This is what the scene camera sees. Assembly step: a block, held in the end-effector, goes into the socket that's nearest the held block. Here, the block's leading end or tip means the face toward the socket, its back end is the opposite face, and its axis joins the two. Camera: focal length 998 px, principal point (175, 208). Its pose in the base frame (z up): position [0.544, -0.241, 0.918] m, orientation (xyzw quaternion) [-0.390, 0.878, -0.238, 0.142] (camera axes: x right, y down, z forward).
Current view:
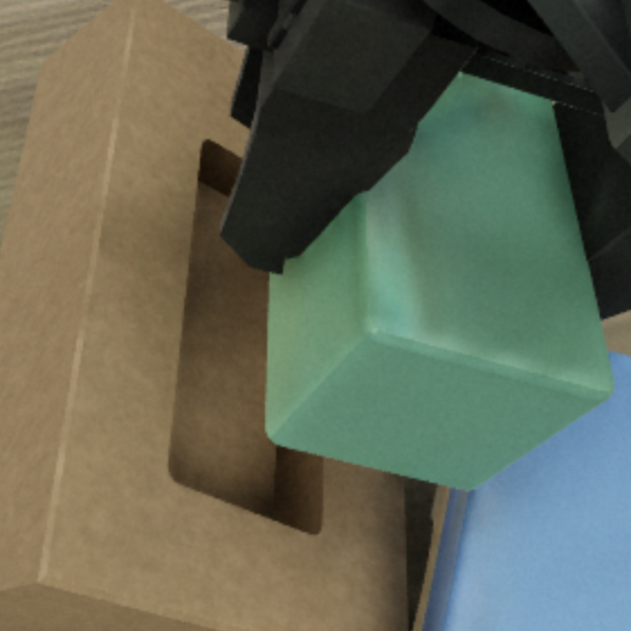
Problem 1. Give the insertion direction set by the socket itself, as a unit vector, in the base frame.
[0.49, 0.48, -0.73]
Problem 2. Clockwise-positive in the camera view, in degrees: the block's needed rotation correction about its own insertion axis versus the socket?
-2°
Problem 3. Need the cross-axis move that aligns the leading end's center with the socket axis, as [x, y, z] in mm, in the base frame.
[0.0, 0.1, 0.0]
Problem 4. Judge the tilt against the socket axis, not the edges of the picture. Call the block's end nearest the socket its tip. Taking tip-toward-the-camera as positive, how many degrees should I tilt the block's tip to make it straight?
15 degrees
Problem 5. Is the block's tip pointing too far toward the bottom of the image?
Yes
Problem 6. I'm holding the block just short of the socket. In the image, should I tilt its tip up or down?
Up
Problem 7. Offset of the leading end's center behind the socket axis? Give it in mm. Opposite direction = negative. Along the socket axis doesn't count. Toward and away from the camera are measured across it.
0.1
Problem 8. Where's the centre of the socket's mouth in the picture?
(258, 325)
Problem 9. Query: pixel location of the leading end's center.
(361, 282)
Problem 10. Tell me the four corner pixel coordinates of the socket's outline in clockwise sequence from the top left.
(201, 134), (327, 207), (321, 537), (165, 483)
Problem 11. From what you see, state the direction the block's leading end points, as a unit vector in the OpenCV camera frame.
[-0.30, 0.57, 0.76]
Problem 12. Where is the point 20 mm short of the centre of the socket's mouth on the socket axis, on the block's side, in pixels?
(353, 286)
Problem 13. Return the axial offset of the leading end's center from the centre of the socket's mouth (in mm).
21.6
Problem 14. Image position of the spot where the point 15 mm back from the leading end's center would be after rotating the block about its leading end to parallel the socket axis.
(446, 246)
